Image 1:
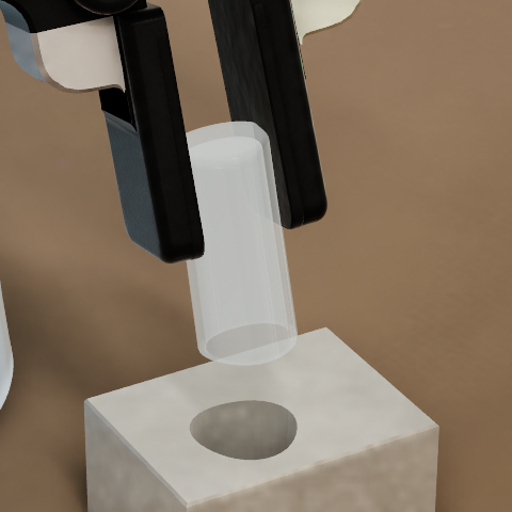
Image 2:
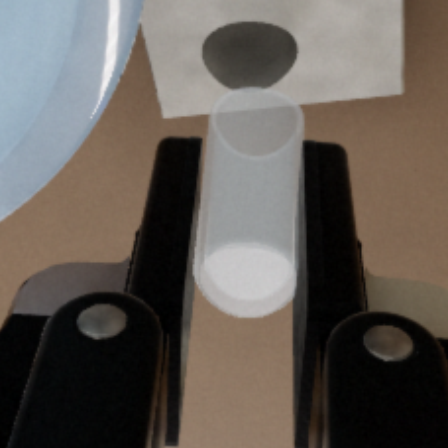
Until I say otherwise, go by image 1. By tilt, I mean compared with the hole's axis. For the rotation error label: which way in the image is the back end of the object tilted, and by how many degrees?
Left, 7°

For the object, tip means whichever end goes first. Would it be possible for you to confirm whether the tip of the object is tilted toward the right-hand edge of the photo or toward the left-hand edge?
It is tilted toward the right-hand edge.

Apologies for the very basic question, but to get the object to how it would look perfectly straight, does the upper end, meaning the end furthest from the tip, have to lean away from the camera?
No

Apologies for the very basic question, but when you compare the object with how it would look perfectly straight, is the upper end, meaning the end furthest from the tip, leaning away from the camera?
Yes

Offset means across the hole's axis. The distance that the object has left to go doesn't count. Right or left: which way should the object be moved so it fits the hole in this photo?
left

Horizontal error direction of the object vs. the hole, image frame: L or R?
R

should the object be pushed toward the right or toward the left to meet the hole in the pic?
toward the left
